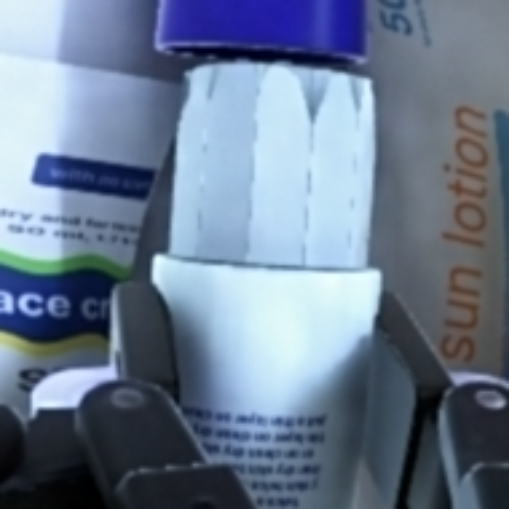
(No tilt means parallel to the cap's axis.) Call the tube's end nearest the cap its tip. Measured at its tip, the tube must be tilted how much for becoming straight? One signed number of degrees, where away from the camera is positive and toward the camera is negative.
-4.6°

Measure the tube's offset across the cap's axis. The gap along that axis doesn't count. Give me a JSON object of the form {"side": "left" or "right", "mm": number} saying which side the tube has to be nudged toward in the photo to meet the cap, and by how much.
{"side": "left", "mm": 2.9}
